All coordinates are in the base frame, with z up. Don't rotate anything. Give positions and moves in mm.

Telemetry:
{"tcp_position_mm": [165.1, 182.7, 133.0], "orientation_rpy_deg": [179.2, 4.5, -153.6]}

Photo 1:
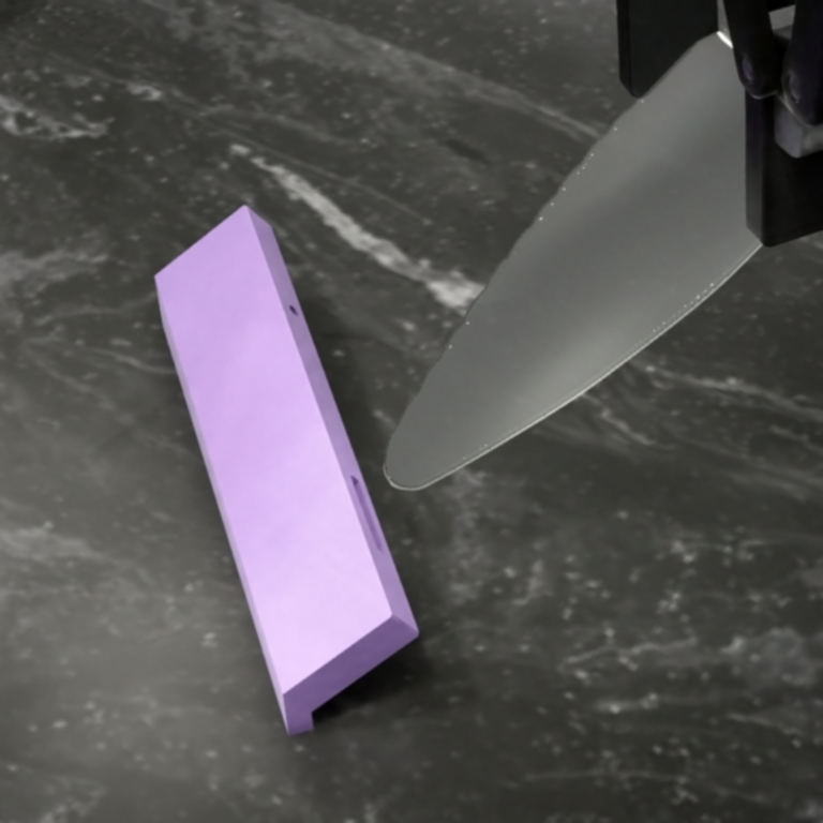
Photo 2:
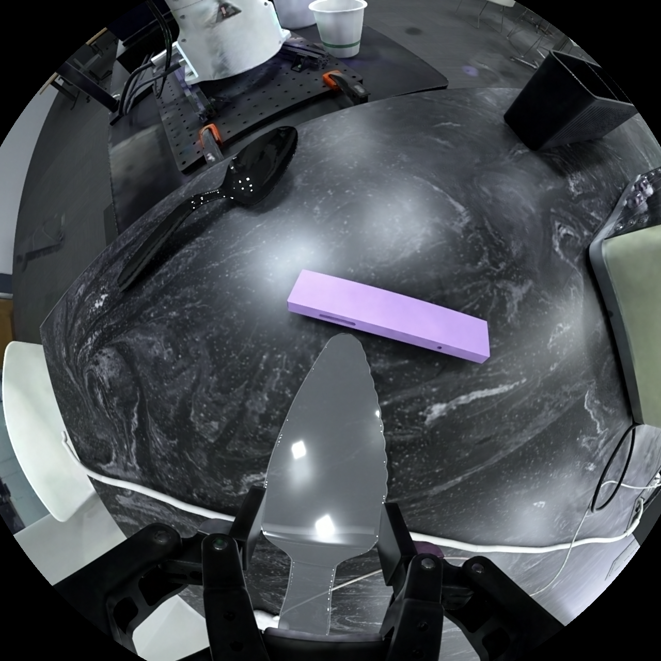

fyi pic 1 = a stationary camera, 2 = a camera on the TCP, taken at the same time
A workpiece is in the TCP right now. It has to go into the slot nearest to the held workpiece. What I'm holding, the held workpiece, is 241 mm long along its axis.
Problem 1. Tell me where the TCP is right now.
[165.1, 182.7, 133.0]
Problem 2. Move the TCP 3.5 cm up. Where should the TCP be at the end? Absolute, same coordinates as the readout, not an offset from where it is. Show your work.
Now at [165.1, 182.7, 133.0]
Move by [0.0, 0.0, 35.0]
x: 165.1 + 0.0 = 165.1
y: 182.7 + 0.0 = 182.7
z: 133.0 + 35.0 = 168.0
=> [165.1, 182.7, 168.0]
